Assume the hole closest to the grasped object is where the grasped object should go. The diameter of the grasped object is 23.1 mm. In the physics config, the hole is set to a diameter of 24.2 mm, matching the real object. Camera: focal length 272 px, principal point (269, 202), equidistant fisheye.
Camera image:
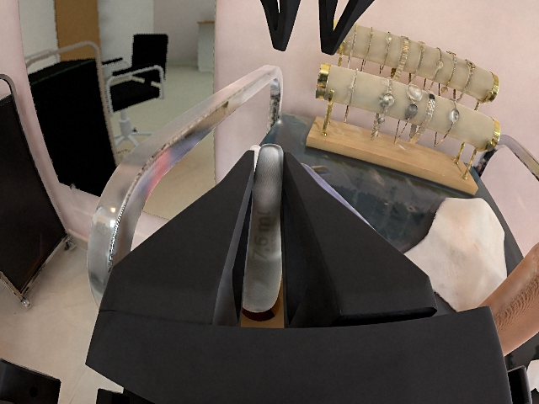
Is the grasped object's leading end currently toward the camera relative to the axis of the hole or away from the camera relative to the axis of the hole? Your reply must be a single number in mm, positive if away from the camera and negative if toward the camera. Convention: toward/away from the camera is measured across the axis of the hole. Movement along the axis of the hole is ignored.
-0.6

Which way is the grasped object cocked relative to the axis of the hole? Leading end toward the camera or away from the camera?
Toward

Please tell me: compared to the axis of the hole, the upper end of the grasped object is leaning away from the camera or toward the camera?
Away

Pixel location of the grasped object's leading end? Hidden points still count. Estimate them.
(256, 298)

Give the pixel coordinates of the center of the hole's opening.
(259, 302)

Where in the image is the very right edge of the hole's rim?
(280, 304)

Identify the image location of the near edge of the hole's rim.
(257, 321)

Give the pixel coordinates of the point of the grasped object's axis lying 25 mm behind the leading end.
(259, 268)

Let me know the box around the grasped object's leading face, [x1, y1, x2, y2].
[237, 285, 275, 313]

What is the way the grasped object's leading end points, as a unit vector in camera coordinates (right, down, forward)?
[-0.09, 0.85, 0.53]

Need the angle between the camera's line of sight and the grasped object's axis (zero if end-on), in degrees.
37.7

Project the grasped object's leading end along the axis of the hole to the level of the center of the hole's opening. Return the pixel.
(256, 303)

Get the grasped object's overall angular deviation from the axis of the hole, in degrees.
7.8
